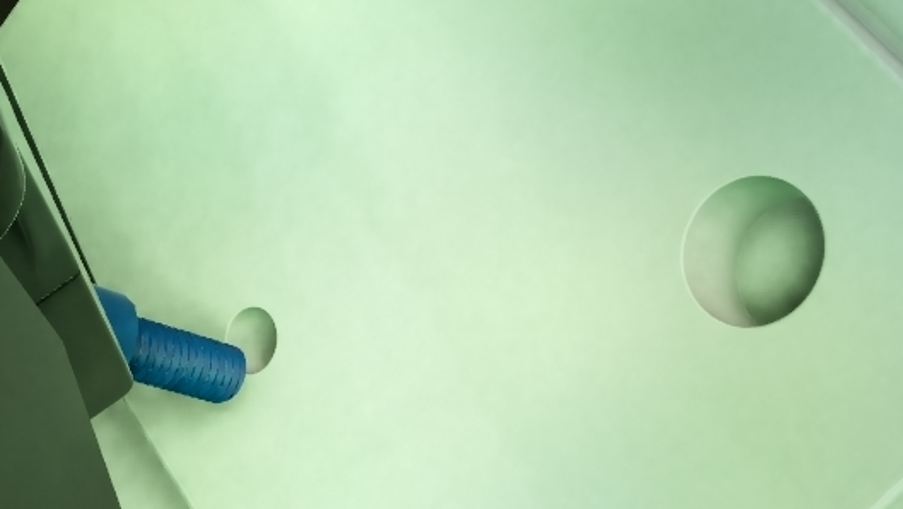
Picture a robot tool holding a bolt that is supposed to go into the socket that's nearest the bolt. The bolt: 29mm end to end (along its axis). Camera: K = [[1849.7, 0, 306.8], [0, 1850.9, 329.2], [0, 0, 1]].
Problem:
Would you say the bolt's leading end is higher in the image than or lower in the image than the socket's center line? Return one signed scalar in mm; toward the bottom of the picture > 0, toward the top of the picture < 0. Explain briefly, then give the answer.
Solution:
Leading end at (225, 374), socket at (250, 340)
Gap along the axis ≈ 2.5 mm
Pushed straight in, it lands at (238, 376)
Its miss has a component of 37.5 px toward the bottom of the picture
Scale that way ≈ 7.39 px/mm
Offset = 37.5 / 7.39 = 5.1 mm
=> 5.1
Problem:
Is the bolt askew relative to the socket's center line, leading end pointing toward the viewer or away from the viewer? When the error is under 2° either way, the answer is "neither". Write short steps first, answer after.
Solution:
If it were straight, the bolt would be seen about 42° from end-on
It's seen about 50° from end-on
Its back end leans 50 - 42 = 8° away from the viewer, so its leading end points toward the viewer
=> Toward
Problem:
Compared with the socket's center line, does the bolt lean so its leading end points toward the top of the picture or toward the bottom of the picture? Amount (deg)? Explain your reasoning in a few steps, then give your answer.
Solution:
Leading end at (225, 374)
10 mm back along its center line: (170, 358)
If it were straight, that would be at (175, 367)
The difference has a component of 8.2 px toward the top of the picture
At about 7.67 px/mm, that's 8.2 / 7.67 = 1.1 mm
Its back end leans asin(1.1 / 10) = 6° that way, so its leading end points toward the bottom of the picture
=> 6° down
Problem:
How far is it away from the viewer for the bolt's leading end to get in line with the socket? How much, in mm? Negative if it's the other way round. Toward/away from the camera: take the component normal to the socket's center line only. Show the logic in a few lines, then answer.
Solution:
Leading end at (225, 374), socket at (250, 340)
Gap along the axis ≈ 2.5 mm
Pushed straight in, it lands at (238, 376)
Its miss has a component of 6.5 px away from the viewer
Scale that way ≈ 5.56 px/mm
Offset = 6.5 / 5.56 = 1.2 mm
=> -1.2
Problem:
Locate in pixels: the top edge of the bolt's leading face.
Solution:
(232, 345)
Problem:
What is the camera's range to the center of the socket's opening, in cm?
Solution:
25.0 cm
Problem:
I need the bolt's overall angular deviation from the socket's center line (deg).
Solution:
10
